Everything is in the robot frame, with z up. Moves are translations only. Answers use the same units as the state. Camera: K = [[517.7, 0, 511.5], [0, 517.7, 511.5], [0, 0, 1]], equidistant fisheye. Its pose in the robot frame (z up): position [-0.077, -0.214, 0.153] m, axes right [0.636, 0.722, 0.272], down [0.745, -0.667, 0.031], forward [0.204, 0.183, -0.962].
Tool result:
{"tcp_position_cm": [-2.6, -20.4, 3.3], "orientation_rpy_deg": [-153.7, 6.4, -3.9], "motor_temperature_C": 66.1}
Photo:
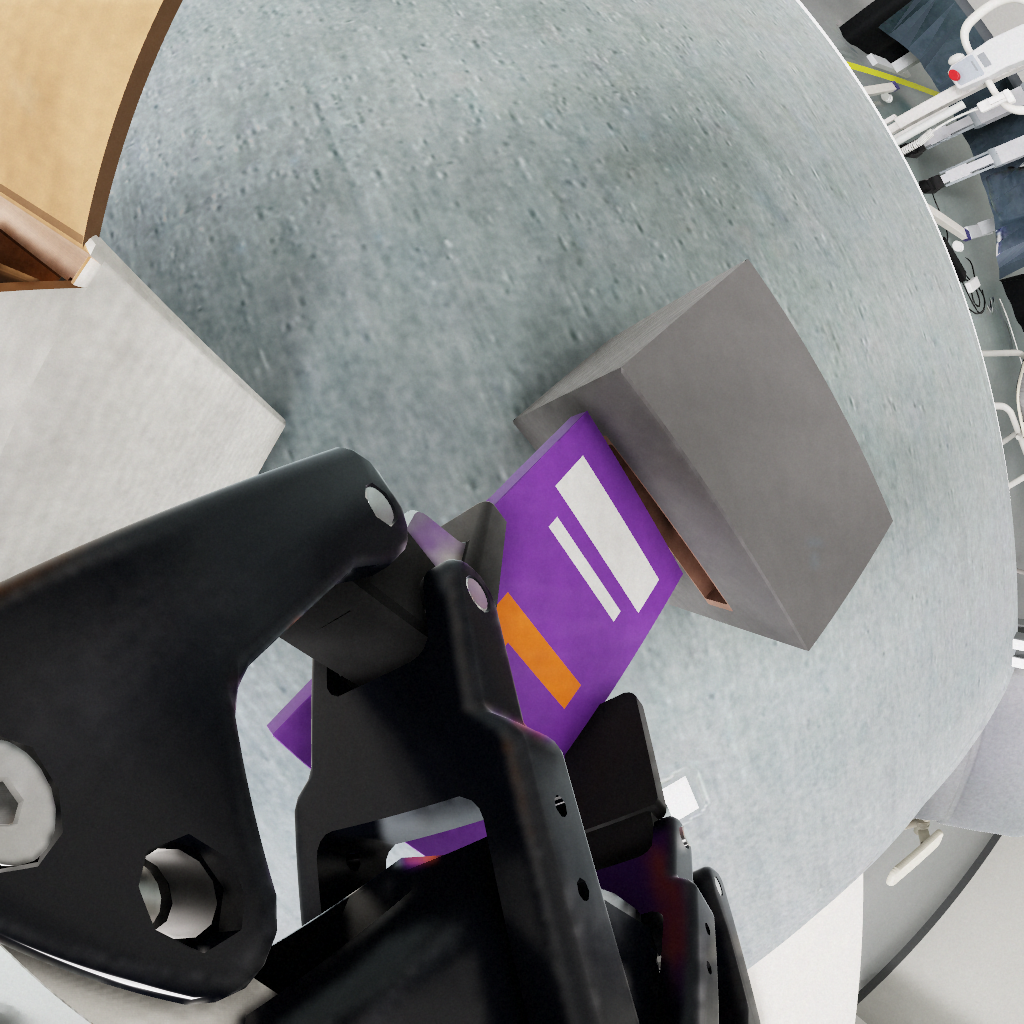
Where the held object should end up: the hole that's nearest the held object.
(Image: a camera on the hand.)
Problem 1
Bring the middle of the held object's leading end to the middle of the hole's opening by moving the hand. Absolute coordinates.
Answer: [-1.0, -20.0, 3.0]
